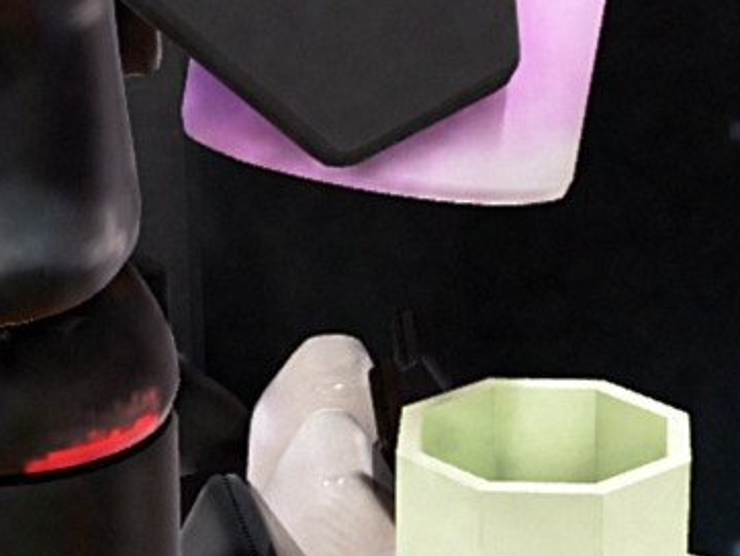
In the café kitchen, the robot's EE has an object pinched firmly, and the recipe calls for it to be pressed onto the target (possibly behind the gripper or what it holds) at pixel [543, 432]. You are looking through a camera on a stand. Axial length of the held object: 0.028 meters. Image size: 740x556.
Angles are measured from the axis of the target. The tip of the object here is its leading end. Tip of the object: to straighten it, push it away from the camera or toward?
Away
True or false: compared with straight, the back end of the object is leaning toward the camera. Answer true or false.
false
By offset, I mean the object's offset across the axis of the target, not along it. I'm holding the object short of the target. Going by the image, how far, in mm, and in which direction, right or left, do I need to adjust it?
12.1 mm, right
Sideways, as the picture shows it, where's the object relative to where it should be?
Too far left
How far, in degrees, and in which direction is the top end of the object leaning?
10° to the right
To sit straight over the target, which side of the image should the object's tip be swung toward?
Right
